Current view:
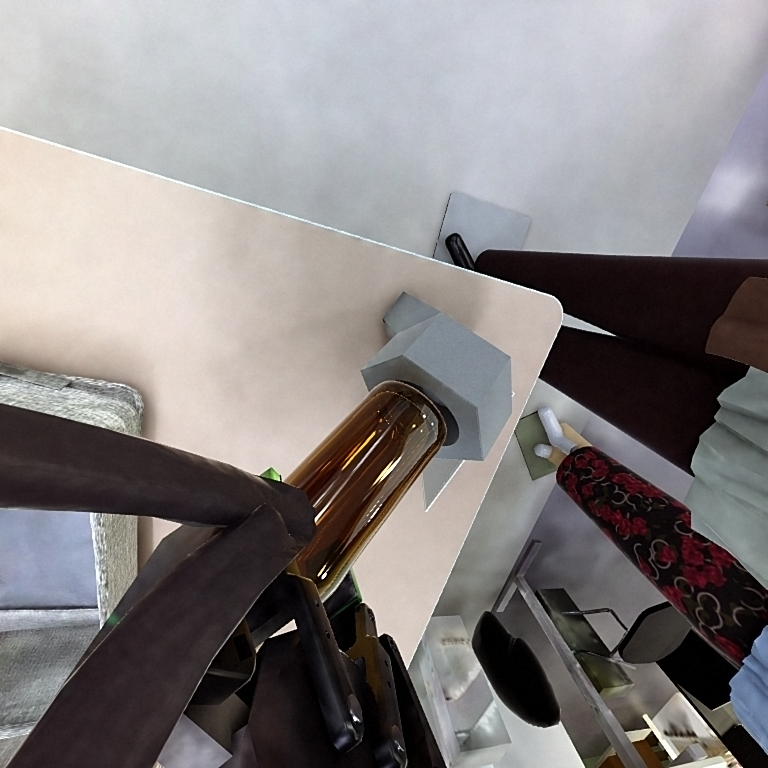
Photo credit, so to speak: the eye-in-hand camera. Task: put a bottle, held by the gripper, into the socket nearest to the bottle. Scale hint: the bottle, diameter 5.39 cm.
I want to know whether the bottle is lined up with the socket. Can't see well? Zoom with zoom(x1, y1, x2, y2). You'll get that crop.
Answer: zoom(270, 310, 530, 570)
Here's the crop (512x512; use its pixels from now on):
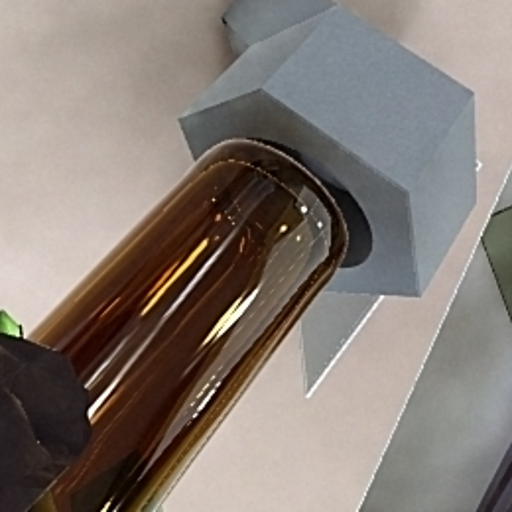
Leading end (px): (281, 196)
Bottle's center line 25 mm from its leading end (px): (232, 253)
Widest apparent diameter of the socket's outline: 179 px
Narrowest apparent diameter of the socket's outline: 87 px
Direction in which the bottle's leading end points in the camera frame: [0.62, -0.64, 0.46]
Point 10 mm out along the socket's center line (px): (275, 227)
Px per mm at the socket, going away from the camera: 1.5
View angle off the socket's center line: 60.7°
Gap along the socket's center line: 2.4 mm
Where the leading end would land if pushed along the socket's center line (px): (285, 191)
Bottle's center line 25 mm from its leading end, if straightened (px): (235, 254)
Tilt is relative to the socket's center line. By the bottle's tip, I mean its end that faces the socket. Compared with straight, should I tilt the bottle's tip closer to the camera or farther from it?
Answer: Farther from the camera.
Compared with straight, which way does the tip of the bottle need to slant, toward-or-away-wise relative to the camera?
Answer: Away from the camera
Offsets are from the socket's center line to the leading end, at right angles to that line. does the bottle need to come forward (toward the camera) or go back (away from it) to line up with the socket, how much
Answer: back, 4.3 mm
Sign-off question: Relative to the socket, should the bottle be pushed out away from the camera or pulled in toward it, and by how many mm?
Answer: Out away from the camera, 4.3 mm
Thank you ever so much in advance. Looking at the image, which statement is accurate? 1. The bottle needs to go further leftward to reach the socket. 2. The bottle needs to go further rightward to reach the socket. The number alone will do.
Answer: 2
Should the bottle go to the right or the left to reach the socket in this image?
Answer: The right
